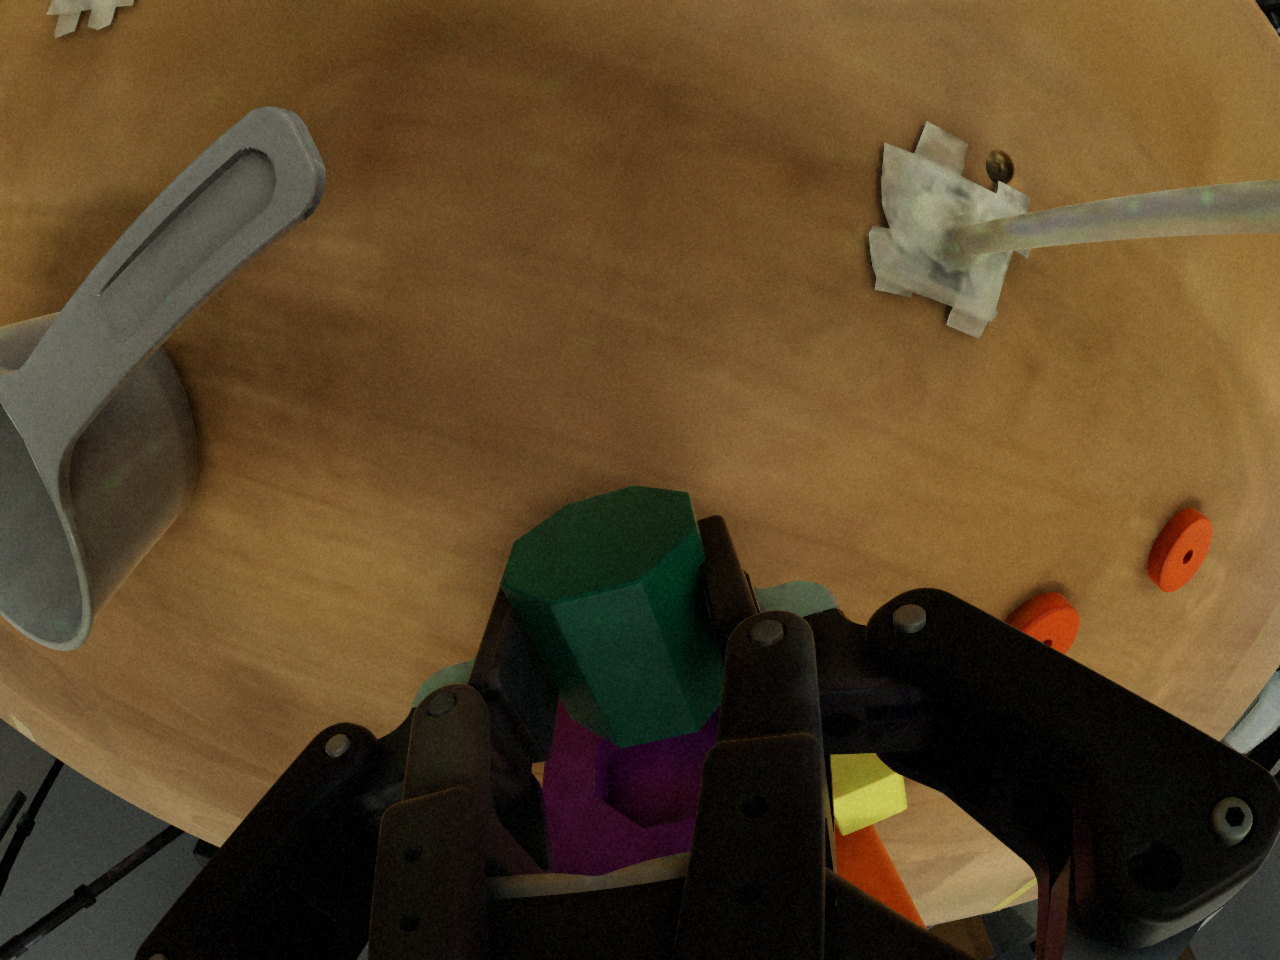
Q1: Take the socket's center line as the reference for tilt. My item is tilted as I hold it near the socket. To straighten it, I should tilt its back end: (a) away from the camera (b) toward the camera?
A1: b
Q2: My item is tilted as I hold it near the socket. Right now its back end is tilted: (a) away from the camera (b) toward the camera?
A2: a
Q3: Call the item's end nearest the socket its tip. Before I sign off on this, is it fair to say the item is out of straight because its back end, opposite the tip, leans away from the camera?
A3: Yes
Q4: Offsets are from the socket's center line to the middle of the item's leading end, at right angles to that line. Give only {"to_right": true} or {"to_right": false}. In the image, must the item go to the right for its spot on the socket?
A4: {"to_right": false}
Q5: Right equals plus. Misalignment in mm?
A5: 3.6 mm
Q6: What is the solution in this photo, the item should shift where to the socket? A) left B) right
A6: A
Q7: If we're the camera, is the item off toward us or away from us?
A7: away from us
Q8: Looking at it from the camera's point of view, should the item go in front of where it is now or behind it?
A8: front
